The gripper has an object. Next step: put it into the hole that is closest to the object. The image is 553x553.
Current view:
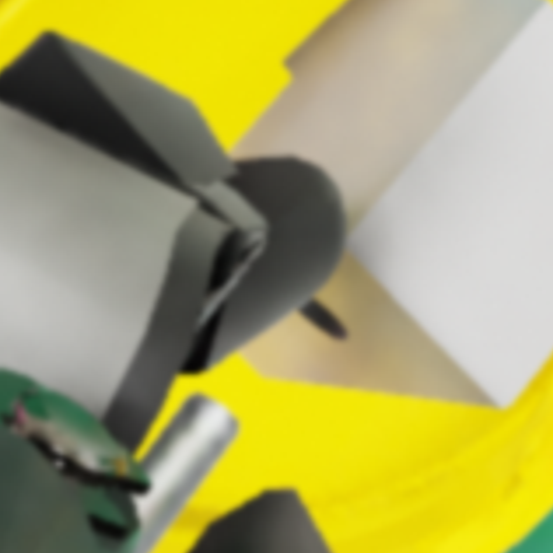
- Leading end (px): (218, 407)
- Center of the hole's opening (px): (316, 313)
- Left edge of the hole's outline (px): (285, 287)
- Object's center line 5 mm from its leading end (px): (178, 460)
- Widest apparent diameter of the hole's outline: 80 px
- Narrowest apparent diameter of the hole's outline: 21 px
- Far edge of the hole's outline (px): (309, 321)
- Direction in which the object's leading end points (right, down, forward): [0.58, -0.79, 0.19]
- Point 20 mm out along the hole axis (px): (155, 506)
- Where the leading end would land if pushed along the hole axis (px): (315, 292)
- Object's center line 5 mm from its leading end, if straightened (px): (176, 458)
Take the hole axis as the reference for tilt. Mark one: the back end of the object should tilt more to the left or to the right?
left
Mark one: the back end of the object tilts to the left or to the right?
right
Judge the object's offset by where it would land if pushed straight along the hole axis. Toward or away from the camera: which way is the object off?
Toward the camera
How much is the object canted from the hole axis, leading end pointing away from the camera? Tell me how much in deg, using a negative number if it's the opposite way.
-1
